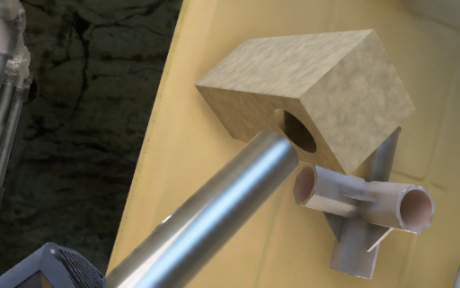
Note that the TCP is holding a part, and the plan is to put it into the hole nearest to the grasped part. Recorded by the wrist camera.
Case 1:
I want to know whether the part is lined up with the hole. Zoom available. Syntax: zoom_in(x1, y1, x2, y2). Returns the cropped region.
zoom_in(120, 38, 370, 288)
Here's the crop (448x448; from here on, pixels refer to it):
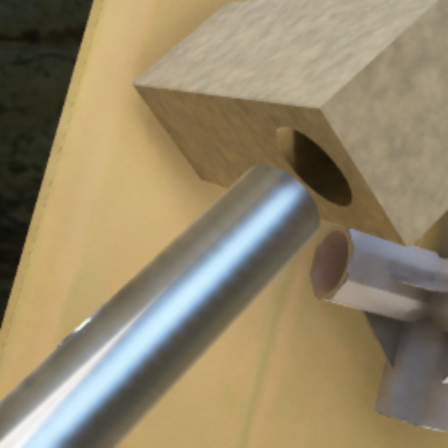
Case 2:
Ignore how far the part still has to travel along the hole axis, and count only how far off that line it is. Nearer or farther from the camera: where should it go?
farther
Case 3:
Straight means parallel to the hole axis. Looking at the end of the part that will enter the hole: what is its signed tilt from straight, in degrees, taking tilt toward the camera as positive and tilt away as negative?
-18.6°
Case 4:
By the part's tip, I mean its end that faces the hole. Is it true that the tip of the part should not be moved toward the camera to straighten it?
No
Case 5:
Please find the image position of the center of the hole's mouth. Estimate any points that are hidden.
(313, 167)
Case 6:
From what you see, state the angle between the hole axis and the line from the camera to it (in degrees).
70.0°
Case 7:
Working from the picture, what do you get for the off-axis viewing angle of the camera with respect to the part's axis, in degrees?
54.4°
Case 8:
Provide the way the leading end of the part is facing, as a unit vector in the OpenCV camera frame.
[0.63, -0.57, 0.53]
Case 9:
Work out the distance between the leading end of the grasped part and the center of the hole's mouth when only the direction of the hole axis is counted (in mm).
13 mm
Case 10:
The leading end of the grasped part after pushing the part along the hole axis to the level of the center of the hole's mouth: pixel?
(319, 167)
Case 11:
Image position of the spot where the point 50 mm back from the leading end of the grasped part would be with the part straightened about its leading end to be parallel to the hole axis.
(120, 352)
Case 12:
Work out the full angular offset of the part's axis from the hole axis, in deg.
18.7°
